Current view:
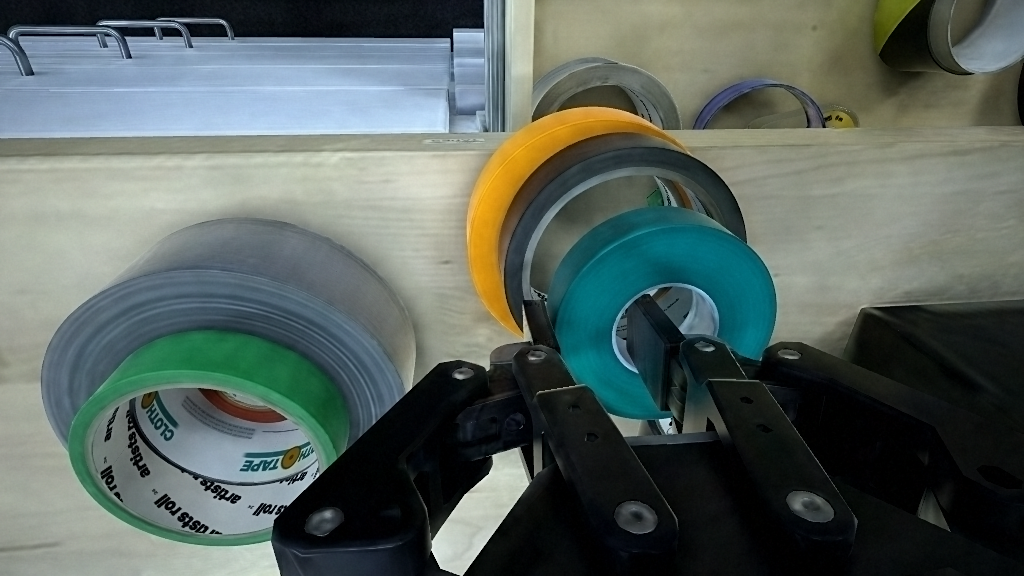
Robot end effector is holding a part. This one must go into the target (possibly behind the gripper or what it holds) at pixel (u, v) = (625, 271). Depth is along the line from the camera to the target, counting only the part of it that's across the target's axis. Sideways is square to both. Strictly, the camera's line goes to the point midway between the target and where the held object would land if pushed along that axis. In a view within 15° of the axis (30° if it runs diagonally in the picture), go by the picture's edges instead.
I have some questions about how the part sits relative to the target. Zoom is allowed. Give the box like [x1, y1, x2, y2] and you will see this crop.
[430, 90, 800, 460]
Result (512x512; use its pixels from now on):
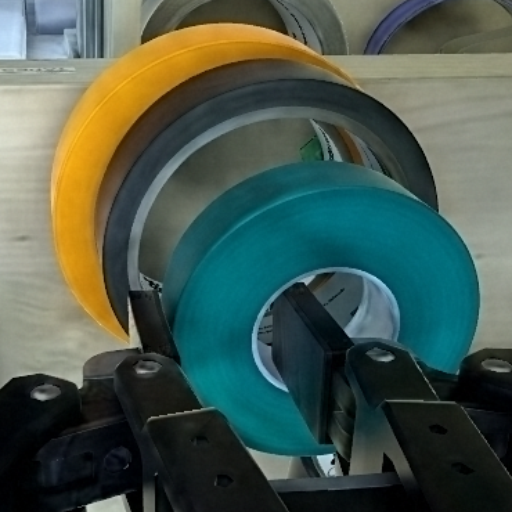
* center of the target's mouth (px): (270, 251)
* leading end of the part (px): (300, 296)
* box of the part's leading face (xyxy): [160, 160, 439, 410]
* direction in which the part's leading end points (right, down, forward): [-0.06, -0.43, 0.90]
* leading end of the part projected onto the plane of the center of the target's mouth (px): (279, 264)
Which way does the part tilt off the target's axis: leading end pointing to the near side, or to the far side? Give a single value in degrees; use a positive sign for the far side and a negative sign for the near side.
4.4
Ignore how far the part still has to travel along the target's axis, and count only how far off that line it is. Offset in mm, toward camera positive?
-5.2 mm
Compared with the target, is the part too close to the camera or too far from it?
Too far
